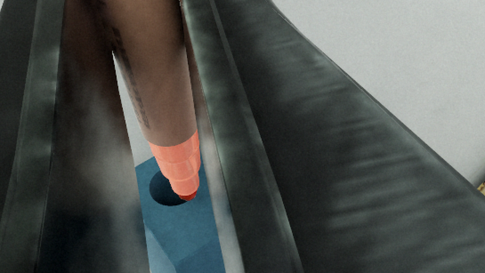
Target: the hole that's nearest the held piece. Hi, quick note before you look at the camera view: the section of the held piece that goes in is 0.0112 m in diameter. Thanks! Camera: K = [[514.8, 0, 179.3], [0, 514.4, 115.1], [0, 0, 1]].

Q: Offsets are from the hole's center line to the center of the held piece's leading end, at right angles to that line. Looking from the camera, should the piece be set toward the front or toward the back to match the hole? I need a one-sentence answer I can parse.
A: It should be set toward the back.

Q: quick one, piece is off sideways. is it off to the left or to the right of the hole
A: to the right

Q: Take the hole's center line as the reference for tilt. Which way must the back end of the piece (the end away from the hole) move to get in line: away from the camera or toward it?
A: Away from the camera

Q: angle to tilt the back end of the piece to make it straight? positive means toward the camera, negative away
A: -5°

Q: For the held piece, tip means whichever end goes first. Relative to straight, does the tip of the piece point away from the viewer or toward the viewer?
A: away
